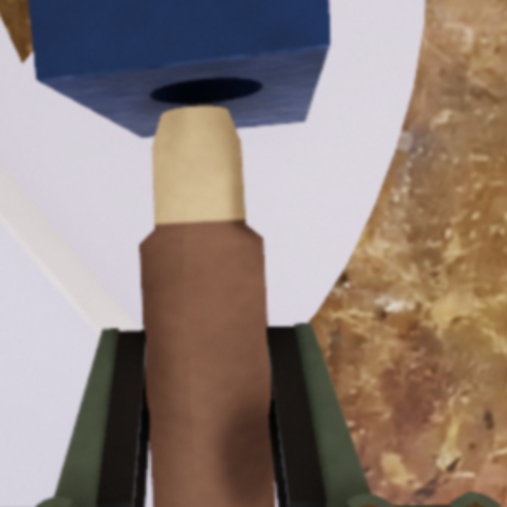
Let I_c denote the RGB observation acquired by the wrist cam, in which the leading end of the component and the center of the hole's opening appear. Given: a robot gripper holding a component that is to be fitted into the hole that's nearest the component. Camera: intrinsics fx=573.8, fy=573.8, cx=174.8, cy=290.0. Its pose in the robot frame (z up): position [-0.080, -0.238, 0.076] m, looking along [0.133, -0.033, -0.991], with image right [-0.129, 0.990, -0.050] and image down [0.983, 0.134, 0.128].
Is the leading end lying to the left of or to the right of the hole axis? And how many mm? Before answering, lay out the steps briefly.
Leading end at (194, 109), hole at (205, 92)
Gap along the axis ≈ 2.5 mm
Pushed straight in, it lands at (193, 100)
Its miss has a component of 12.5 px to the left
Scale that way ≈ 3.88 px/mm
Offset = 12.5 / 3.88 = 3.2 mm
Final answer: left, 3.2 mm
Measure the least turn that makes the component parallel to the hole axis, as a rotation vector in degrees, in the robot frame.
[0, 1, 1]
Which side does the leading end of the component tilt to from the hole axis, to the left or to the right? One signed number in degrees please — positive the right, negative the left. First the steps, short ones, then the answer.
Leading end at (194, 109)
50 mm back along its center line: (203, 295)
If it were straight, that would be at (206, 295)
The difference has a component of 2.4 px to the left
At about 3.62 px/mm, that's 2.4 / 3.62 = 0.7 mm
Its rear end leans asin(0.7 / 50) = 1° that way, so its leading end points to the right
Final answer: 1
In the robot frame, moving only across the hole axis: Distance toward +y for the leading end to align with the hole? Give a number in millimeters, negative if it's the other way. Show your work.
Move to the right ≈ 3.2 mm, along [-0.20, 0.98, 0.01]
Move further from the camera ≈ -8.6 mm, along [0.00, 0.00, -1.00]
y: 3.2 × 0.98 + -8.6 × 0.0 = 3.1 mm
Final answer: 3.1
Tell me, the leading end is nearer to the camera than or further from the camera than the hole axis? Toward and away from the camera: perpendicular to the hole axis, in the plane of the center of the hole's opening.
further
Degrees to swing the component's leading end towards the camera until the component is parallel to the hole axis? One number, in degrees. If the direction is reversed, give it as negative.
1
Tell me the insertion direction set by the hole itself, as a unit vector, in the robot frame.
[-0.98, -0.20, 0.00]
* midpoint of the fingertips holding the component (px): (206, 355)
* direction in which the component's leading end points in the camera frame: [-0.06, -0.99, -0.10]
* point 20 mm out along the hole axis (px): (210, 173)
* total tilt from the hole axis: 1°
